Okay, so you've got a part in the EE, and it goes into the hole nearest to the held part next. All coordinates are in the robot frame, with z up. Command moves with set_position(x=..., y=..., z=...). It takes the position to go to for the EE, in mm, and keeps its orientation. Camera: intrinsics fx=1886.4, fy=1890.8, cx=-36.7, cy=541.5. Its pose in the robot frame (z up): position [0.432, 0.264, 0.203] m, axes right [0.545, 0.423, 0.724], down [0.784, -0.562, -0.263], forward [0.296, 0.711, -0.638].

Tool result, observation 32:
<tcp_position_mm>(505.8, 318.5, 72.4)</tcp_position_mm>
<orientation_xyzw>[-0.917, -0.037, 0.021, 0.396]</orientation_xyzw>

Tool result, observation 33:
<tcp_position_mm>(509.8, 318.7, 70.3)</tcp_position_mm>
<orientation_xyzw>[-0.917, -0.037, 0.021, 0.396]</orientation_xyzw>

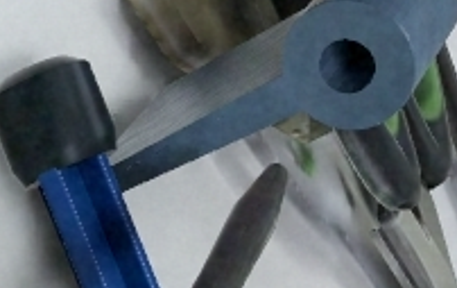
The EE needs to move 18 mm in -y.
set_position(x=509.8, y=300.7, z=70.3)
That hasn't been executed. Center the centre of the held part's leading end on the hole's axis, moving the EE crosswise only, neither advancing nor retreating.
set_position(x=504.7, y=318.7, z=78.8)
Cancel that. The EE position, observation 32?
(505.8, 318.5, 72.4)
